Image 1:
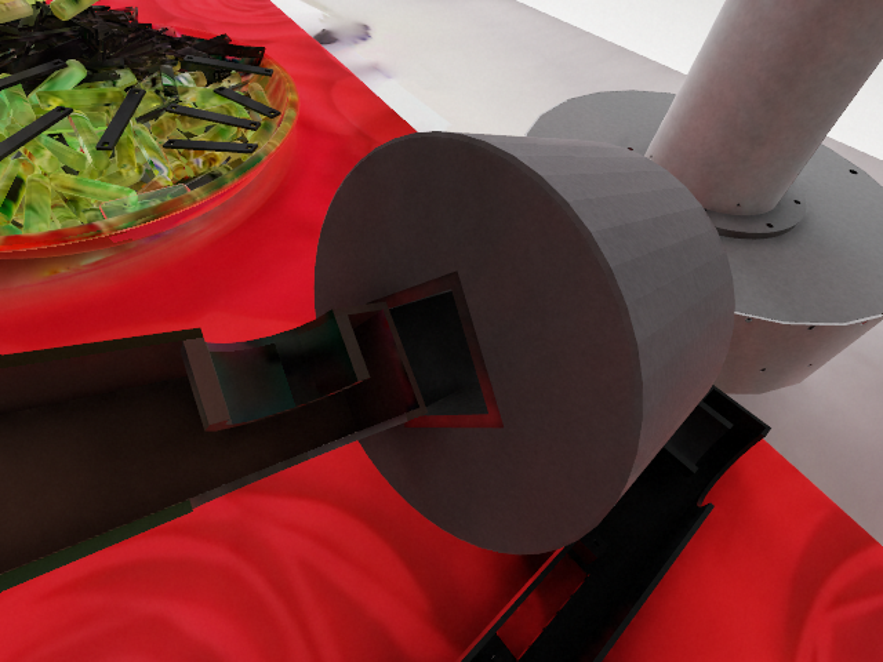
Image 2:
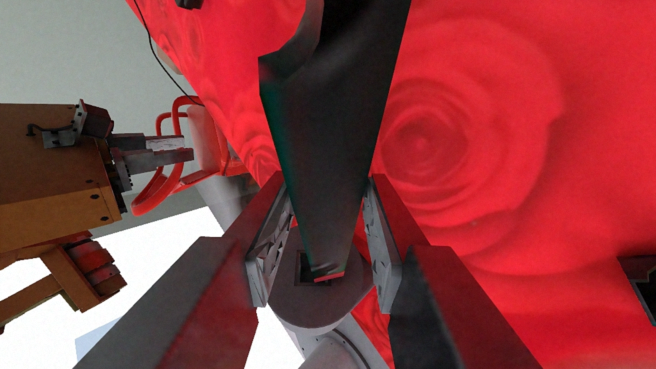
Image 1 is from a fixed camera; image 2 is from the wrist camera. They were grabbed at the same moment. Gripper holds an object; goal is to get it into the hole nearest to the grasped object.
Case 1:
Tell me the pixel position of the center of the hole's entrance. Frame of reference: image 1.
(427, 359)
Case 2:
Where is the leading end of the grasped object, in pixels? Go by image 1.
(373, 373)
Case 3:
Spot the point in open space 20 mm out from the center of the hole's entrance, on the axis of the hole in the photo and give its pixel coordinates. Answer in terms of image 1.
(349, 392)
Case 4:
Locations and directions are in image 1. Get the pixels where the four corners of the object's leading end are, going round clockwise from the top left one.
(327, 341), (385, 301), (428, 412), (361, 437)
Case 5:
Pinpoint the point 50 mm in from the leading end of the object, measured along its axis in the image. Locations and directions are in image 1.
(89, 455)
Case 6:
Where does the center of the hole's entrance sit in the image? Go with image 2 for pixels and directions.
(313, 267)
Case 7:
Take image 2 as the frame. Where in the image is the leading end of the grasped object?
(326, 264)
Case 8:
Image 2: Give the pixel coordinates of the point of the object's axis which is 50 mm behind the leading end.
(325, 243)
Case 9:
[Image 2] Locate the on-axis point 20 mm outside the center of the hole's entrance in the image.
(313, 258)
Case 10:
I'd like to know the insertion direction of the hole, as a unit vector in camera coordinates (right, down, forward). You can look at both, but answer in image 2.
[-0.07, 0.65, 0.76]
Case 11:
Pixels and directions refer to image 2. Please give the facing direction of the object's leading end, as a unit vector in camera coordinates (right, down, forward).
[0.01, 0.58, 0.82]
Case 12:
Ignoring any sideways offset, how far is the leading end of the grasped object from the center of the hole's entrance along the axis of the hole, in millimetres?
7.1 mm
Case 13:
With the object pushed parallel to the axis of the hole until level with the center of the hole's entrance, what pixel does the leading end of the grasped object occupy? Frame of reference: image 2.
(325, 267)
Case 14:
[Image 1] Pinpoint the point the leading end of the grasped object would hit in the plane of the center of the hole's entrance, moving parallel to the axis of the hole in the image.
(397, 363)
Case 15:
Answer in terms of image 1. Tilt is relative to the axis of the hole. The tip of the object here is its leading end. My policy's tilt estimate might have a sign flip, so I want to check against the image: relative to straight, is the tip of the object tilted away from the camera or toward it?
The tip is tilted away from the camera.
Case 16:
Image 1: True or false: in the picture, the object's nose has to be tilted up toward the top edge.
True
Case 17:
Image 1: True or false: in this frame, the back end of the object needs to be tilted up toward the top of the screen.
False
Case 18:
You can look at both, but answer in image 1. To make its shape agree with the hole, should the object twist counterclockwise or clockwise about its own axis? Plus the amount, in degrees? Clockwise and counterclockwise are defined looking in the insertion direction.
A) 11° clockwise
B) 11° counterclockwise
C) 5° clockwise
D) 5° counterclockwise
A
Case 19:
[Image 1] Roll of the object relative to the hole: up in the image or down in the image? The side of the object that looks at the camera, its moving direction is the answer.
up
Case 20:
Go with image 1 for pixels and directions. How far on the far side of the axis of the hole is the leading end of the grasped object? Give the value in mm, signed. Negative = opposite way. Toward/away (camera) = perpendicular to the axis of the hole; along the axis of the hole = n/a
+10.5
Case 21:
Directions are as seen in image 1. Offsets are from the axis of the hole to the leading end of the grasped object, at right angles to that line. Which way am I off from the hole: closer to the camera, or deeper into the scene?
Deeper into the scene.
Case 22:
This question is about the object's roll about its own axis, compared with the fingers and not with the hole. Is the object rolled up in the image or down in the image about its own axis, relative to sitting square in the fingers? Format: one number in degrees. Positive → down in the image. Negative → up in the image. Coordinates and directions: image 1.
-15
